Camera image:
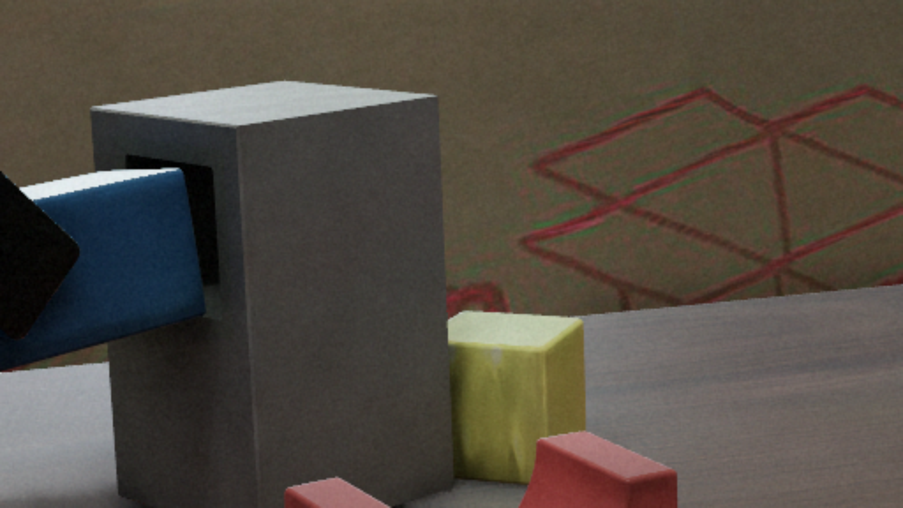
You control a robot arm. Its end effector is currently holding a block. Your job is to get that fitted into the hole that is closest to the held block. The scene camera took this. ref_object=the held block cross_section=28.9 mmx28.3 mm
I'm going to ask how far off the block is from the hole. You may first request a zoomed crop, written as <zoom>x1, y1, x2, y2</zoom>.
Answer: <zoom>40, 120, 310, 390</zoom>
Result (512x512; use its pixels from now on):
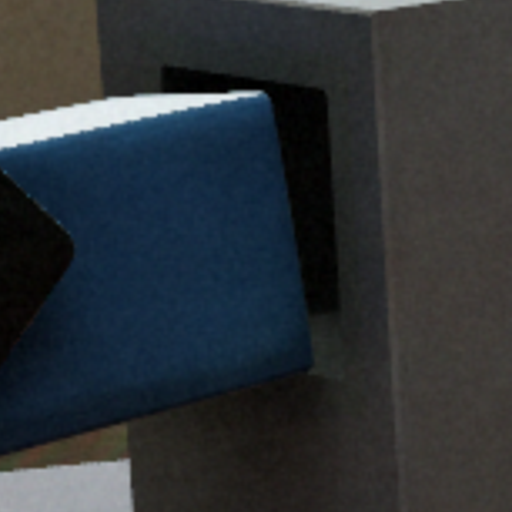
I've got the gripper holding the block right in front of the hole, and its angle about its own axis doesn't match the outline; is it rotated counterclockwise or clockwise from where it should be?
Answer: It's rotated 6° counterclockwise from where it should be.
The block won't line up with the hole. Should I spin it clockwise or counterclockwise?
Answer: Spin it 6° clockwise.
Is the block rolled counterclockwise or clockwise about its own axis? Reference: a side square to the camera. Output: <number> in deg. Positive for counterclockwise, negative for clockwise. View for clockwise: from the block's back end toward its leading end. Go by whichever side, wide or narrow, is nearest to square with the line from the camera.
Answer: -8
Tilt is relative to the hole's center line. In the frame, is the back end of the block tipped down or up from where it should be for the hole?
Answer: down
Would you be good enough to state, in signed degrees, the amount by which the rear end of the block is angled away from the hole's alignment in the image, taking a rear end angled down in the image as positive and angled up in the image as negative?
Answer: +3°
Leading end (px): (218, 230)
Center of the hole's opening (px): (250, 220)
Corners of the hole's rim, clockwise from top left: (160, 64), (326, 89), (344, 381), (179, 343)
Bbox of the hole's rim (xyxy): [160, 64, 344, 381]
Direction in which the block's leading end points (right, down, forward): [0.72, -0.20, 0.66]
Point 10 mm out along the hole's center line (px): (170, 235)
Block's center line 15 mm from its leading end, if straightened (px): (94, 253)
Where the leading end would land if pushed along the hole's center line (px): (249, 224)
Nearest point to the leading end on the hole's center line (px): (219, 225)
